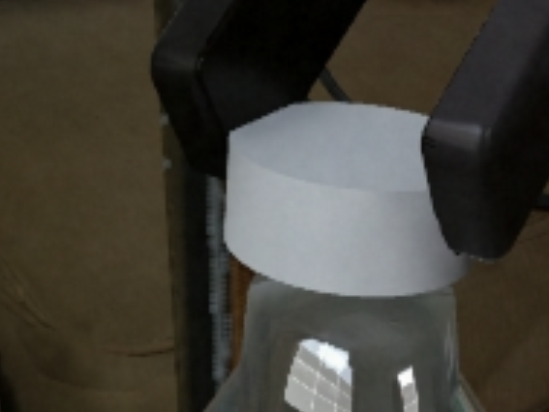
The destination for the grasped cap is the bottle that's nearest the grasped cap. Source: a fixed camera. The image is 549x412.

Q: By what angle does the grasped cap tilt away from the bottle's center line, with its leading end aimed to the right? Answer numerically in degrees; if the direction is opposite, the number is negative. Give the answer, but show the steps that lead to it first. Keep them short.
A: Leading end at (349, 241)
10 mm back along its center line: (358, 160)
If it were straight, that would be at (352, 163)
The difference has a component of 5.7 px to the right
At about 8.85 px/mm, that's 5.7 / 8.85 = 0.6 mm
Its tail end leans asin(0.6 / 10) = 3° that way, so its leading end points to the left
So: -3

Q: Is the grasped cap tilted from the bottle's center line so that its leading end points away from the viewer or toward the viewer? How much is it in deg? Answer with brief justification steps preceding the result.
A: Leading end at (349, 241)
10 mm back along its center line: (358, 160)
If it were straight, that would be at (352, 163)
The difference has a component of 3.8 px away from the viewer
At about 3.81 px/mm, that's 3.8 / 3.81 = 1.0 mm
Its tail end leans asin(1.0 / 10) = 6° that way, so its leading end points toward the viewer
So: toward, 6 degrees
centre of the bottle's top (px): (351, 293)
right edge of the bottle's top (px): (457, 296)
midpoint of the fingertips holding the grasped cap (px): (322, 169)
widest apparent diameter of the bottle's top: 210 px
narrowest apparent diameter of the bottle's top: 108 px
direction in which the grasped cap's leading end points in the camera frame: [-0.08, 0.86, 0.51]

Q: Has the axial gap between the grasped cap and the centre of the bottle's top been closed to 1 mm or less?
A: no
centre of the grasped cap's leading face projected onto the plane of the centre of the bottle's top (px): (347, 293)
